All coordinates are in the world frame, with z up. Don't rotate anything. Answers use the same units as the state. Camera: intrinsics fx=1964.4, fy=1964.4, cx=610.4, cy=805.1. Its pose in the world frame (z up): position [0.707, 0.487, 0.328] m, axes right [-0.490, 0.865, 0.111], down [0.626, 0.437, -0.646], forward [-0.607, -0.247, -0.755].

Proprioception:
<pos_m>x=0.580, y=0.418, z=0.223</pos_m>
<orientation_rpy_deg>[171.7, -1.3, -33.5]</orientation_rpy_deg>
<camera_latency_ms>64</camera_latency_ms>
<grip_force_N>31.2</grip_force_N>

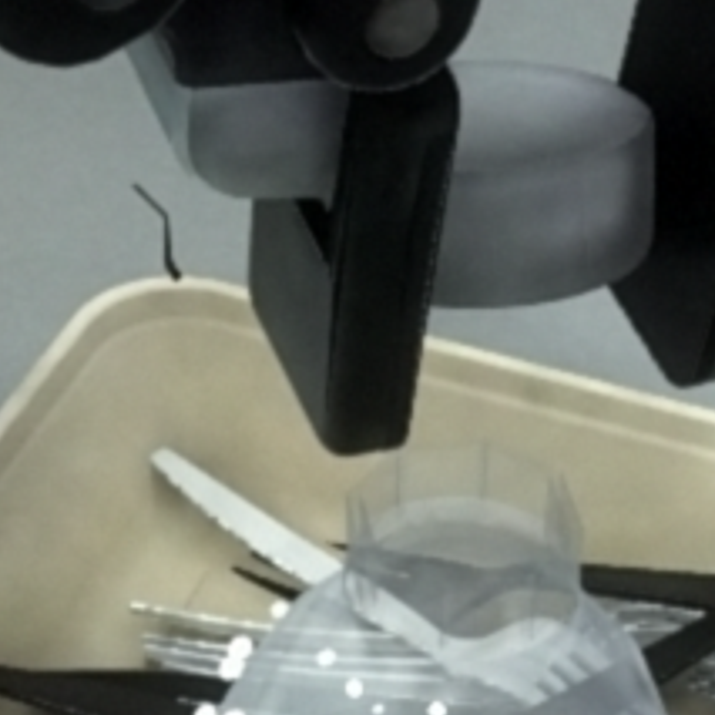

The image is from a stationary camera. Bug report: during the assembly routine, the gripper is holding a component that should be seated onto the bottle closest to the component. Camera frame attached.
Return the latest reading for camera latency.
64 ms
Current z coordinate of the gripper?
0.223 m
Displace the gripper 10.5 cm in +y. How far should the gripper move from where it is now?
x=0.000, y=0.105, z=0.000
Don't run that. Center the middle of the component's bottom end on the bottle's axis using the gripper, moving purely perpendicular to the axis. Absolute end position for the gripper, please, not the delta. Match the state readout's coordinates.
x=0.578, y=0.417, z=0.223
